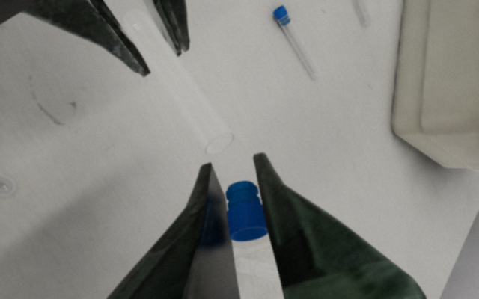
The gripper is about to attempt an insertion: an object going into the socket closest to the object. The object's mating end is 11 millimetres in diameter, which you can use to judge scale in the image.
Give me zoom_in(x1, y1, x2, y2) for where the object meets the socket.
zoom_in(170, 120, 340, 290)
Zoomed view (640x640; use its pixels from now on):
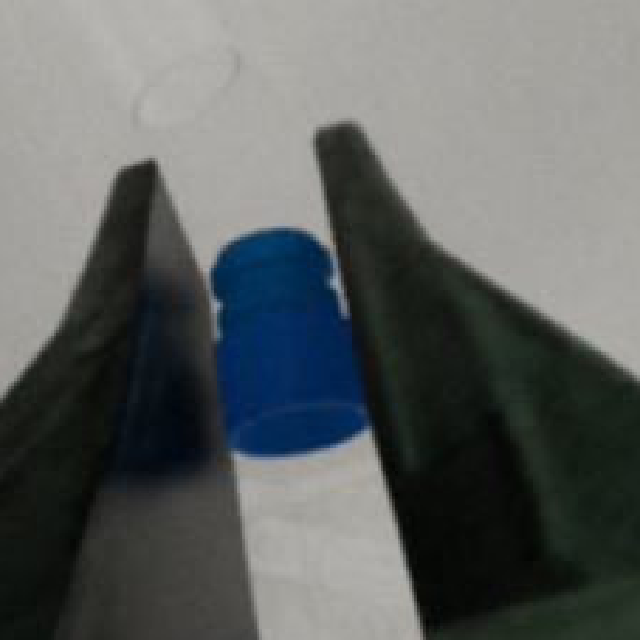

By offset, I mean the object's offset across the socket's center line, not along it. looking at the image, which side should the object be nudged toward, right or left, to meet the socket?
right

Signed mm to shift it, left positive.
-2.4 mm

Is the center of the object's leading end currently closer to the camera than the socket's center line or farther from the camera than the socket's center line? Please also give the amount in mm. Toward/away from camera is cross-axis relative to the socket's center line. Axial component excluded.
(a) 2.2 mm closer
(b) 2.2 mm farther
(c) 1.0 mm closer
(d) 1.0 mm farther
a

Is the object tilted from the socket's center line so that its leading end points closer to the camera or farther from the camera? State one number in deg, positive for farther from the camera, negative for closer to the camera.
8

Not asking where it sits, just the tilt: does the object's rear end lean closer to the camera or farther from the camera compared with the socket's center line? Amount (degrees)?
Closer, 8°

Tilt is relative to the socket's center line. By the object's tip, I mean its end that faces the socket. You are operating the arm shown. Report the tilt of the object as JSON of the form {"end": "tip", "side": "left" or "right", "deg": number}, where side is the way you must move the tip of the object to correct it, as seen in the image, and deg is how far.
{"end": "tip", "side": "left", "deg": 21}

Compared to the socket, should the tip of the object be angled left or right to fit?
Left.
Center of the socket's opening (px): (188, 89)
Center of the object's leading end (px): (267, 252)
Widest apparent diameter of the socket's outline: 118 px
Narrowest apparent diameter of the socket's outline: 52 px
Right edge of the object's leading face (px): (326, 236)
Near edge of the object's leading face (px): (254, 227)
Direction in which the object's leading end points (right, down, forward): [-0.16, -0.84, 0.51]
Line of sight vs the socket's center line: 64°
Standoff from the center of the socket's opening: 19.0 mm
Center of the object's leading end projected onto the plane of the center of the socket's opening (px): (161, 95)
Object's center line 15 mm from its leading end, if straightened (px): (360, 390)
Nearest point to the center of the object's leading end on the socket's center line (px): (294, 244)
